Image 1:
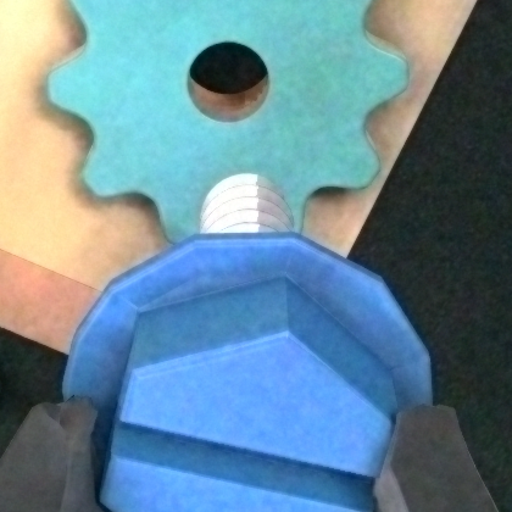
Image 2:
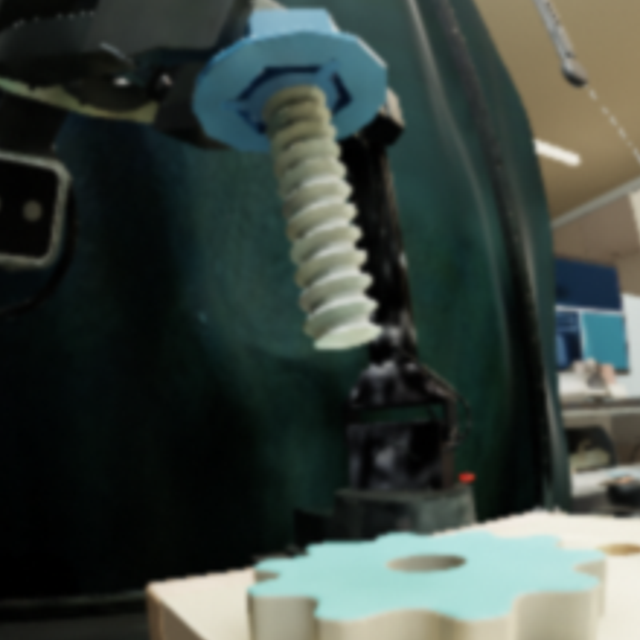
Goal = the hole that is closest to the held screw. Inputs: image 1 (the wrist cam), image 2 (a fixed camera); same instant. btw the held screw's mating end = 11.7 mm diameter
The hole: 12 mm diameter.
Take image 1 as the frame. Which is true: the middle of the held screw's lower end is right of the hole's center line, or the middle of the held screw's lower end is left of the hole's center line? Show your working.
Leading end at (244, 210), hole at (228, 82)
Gap along the axis ≈ 32.9 mm
Pushed straight in, it lands at (244, 142)
Its miss has a component of 16.5 px right
Scale that way ≈ 6.75 px/mm
Offset = 16.5 / 6.75 = 2.4 mm
Answer: Right
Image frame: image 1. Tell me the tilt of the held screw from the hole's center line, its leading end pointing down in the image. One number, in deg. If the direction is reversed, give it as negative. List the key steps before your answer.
Leading end at (244, 210)
50 mm back along its center line: (244, 413)
If it were straight, that would be at (244, 377)
The difference has a component of 37.1 px down in the image
At about 9.84 px/mm, that's 37.1 / 9.84 = 3.8 mm
Its rear end leans asin(3.8 / 50) = 4° that way, so its leading end points up in the image
Answer: -4
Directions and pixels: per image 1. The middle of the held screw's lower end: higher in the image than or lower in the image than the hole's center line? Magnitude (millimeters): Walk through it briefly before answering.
Leading end at (244, 210), hole at (228, 82)
Gap along the axis ≈ 32.9 mm
Pushed straight in, it lands at (244, 142)
Its miss has a component of 59.5 px down in the image
Scale that way ≈ 6.57 px/mm
Offset = 59.5 / 6.57 = 9.1 mm
Answer: Lower, 9.1 mm
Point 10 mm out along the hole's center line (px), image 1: (227, 98)
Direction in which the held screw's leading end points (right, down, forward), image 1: [0.03, -0.38, 0.92]
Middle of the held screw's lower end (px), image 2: (348, 342)
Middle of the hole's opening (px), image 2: (426, 562)
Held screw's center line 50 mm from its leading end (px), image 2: (291, 83)
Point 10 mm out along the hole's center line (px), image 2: (423, 493)
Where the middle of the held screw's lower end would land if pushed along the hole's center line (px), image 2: (364, 562)
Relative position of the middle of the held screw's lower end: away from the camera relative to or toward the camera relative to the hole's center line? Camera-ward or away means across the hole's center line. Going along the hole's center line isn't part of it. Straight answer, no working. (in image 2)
Away
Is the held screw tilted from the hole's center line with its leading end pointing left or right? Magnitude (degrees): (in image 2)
Right, 4 degrees
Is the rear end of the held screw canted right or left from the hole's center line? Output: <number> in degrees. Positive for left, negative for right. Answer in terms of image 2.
4
